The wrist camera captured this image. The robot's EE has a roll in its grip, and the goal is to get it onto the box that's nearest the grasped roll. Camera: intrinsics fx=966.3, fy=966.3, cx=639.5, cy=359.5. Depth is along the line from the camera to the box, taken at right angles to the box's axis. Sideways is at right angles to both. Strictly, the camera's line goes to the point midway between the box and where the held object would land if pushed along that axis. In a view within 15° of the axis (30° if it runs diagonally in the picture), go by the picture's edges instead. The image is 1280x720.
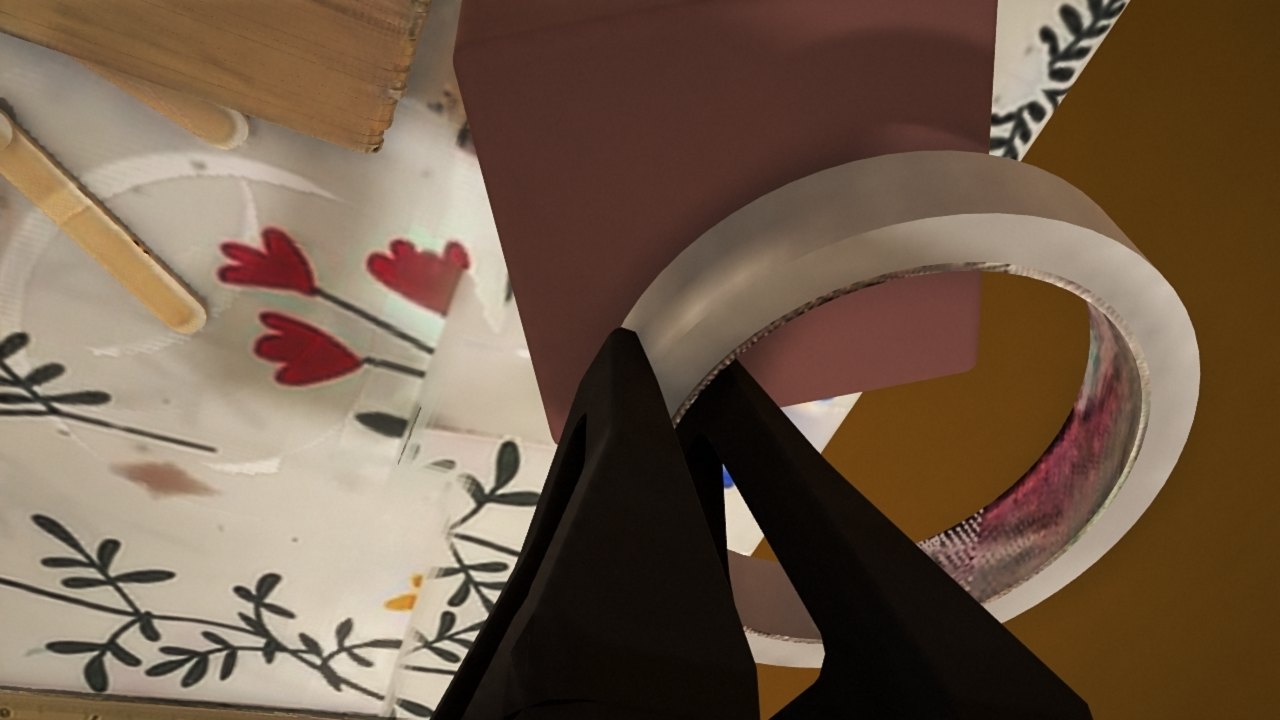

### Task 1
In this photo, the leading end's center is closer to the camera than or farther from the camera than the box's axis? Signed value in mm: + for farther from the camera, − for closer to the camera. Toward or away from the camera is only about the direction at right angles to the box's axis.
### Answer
+34.0
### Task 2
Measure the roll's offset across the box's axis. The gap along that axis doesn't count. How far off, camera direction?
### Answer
34.0 mm too far from the camera.
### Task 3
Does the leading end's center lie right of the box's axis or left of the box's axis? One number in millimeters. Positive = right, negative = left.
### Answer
+4.2
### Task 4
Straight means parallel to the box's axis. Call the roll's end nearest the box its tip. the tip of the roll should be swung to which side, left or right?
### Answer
left
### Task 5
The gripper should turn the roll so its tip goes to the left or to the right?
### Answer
So the tip goes to the left.
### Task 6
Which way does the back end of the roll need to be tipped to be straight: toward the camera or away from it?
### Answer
The back end needs to be tipped toward the camera.
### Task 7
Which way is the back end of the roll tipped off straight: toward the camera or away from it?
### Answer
The back end is tipped away from the camera.
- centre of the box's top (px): (751, 235)
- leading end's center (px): (864, 410)
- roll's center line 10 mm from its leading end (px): (880, 450)
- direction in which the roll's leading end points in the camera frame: [-0.08, -0.62, 0.78]
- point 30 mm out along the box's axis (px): (795, 330)
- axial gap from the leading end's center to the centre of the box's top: 13.2 mm
